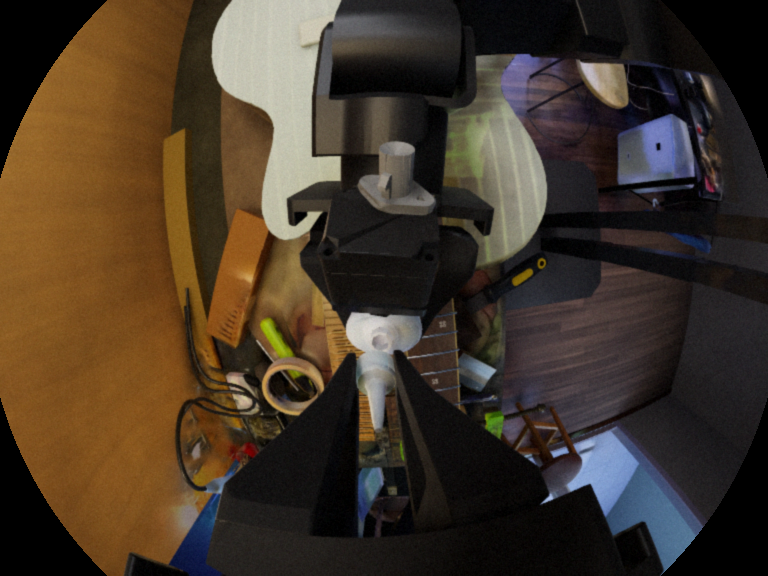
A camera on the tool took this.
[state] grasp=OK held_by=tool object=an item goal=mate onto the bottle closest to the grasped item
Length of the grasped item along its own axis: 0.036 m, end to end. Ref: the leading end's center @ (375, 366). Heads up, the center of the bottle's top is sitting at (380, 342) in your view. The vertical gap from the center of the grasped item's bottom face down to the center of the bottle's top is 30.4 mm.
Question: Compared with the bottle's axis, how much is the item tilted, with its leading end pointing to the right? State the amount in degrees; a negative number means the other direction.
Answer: -7
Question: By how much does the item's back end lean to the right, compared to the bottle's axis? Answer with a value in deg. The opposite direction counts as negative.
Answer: 7
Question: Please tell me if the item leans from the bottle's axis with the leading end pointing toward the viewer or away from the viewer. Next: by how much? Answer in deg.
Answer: 8° toward
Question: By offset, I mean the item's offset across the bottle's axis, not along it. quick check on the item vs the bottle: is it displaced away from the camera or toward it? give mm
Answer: toward the camera, 2 mm
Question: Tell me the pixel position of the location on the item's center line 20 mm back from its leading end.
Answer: (376, 398)
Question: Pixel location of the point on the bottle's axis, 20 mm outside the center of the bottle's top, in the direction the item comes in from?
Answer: (377, 359)
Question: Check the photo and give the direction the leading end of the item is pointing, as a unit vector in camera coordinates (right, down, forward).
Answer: [-0.05, -0.35, 0.94]
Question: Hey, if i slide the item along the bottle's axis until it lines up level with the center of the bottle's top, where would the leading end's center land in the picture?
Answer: (379, 338)
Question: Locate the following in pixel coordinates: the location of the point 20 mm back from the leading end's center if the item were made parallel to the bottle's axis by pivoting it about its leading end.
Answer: (371, 392)
